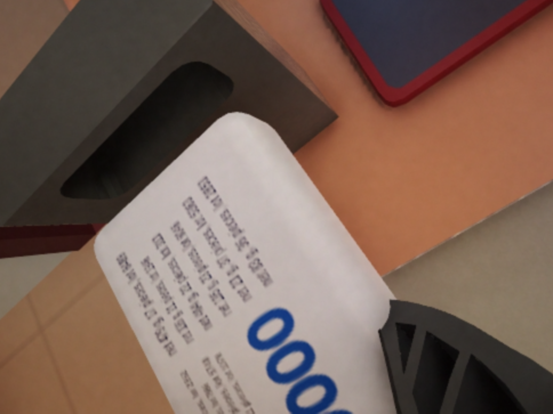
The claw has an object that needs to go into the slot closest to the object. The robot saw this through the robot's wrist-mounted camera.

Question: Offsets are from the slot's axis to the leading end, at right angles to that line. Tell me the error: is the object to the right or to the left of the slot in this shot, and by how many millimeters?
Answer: To the right, 2 millimeters
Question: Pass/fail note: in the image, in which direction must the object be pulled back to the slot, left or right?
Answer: Left
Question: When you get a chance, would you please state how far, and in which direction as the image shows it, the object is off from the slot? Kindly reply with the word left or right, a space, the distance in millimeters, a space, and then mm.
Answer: right 2 mm
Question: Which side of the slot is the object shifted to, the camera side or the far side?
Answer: The camera side, 4 mm.
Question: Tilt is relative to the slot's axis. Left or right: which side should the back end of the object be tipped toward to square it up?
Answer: Left
